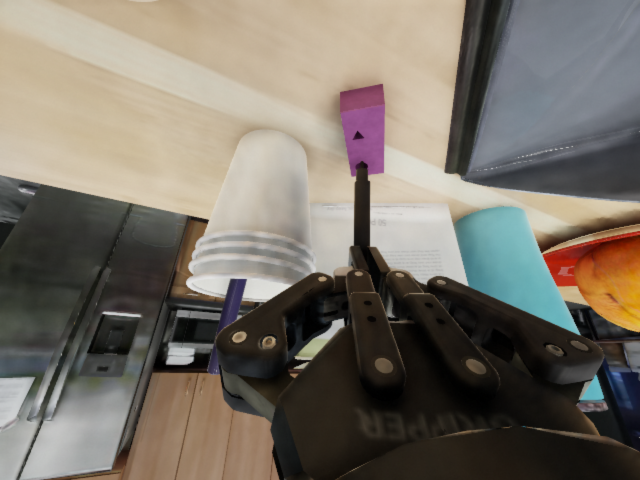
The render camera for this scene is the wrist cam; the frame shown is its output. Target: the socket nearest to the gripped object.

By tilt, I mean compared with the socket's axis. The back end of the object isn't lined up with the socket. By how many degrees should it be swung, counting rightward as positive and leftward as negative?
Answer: +2.8°
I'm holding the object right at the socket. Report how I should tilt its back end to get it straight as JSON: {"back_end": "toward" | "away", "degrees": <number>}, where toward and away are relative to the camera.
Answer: {"back_end": "toward", "degrees": 17.0}
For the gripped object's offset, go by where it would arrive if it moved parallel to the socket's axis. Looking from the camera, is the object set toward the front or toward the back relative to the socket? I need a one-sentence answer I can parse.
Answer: It is set toward the front.
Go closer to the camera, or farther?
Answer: Farther.
